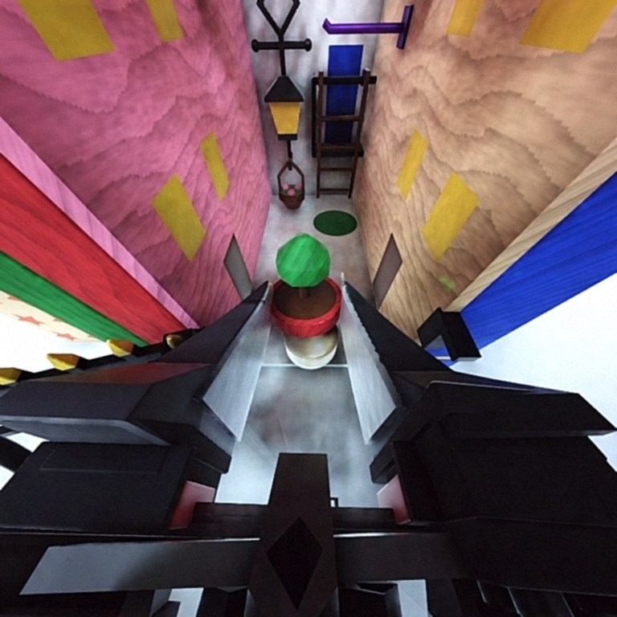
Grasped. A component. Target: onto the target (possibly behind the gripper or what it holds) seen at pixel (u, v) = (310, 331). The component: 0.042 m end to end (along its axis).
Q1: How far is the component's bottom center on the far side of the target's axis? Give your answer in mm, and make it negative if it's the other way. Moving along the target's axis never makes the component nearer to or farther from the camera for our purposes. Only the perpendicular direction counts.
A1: 11.5
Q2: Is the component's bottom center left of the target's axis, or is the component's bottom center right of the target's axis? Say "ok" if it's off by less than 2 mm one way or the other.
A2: left
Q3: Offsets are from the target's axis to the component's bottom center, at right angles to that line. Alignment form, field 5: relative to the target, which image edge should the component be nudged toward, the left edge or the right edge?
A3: Right edge
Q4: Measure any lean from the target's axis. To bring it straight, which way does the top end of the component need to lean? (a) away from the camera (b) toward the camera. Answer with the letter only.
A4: b
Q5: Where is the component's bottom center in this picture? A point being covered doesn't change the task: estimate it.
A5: (305, 308)
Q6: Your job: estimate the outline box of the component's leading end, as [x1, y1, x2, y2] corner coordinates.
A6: [270, 284, 340, 337]
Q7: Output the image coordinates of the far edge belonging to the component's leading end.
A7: (305, 284)
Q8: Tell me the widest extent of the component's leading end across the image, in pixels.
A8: 70
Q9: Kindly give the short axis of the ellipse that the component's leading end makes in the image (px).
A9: 53
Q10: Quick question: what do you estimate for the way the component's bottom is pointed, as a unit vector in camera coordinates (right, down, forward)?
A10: [0.02, 0.66, 0.75]
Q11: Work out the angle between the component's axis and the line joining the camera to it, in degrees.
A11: 42
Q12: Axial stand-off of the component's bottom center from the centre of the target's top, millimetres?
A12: 4.9 mm
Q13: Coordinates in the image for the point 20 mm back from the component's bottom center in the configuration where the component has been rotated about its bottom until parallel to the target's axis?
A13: (304, 283)
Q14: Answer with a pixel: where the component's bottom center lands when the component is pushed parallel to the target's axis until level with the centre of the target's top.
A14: (305, 313)
